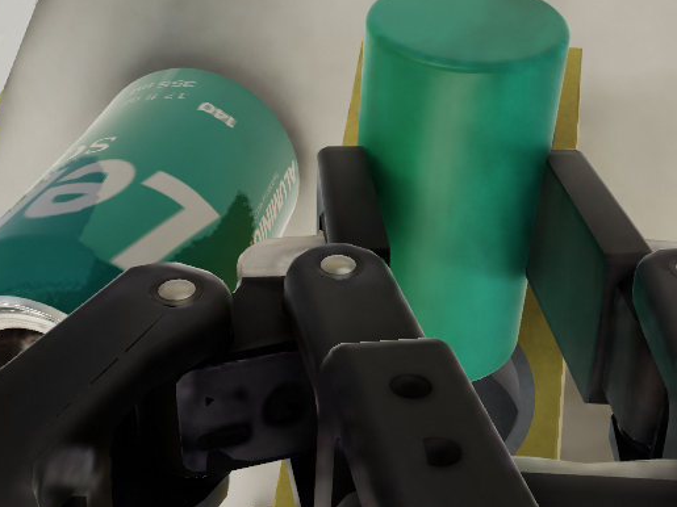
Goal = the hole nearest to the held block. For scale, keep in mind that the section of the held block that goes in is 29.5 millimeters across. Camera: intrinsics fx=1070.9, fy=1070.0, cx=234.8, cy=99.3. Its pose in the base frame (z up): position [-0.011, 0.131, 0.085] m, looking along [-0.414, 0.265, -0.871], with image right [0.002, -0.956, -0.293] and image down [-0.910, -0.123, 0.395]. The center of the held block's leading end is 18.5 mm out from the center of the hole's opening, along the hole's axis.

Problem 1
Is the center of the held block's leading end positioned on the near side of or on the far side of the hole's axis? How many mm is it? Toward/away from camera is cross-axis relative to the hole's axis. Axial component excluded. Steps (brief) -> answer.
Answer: Leading end at (430,325), hole at (435,390)
Gap along the axis ≈ 18.5 mm
Pushed straight in, it lands at (439,362)
Its miss has a component of 26.2 px to the far side
Scale that way ≈ 5.25 px/mm
Offset = 26.2 / 5.25 = 5.0 mm
=> far side, 5.0 mm

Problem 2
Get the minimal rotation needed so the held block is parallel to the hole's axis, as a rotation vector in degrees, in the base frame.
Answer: [-1, -28, 6]

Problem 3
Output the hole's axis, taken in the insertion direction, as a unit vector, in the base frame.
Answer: [-0.83, -0.08, -0.56]

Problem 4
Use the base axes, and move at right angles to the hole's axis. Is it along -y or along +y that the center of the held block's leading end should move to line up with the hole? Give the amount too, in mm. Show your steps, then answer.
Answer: Move right ≈ -2.0 mm, along [0.28, -0.92, -0.28]
Move to the far side ≈ -5.0 mm, along [0.49, 0.38, -0.78]
y: -2.0 × -0.92 + -5.0 × 0.38 = -0.1 mm
=> -y, 0.1 mm

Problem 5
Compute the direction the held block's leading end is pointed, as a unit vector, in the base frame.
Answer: [-0.99, 0.02, -0.11]

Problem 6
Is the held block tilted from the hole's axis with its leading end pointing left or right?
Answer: left

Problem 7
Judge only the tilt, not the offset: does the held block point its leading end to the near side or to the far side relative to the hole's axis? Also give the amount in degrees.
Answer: near side, 24°

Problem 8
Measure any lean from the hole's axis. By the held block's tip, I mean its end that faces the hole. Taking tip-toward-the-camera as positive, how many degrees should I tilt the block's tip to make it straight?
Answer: -24 degrees

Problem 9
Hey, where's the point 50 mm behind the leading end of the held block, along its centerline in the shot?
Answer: (458,75)

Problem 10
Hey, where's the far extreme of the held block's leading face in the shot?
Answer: (406,271)

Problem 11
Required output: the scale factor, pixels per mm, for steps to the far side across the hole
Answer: 5.3

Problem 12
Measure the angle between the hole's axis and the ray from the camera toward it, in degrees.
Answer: 19°

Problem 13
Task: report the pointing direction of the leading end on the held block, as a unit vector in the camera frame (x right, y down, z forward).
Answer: [0.01, 0.86, 0.51]

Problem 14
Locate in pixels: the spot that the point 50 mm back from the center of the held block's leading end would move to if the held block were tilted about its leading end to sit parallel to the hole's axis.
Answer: (397,188)

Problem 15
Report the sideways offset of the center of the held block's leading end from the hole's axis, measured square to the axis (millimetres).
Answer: 5.4 mm
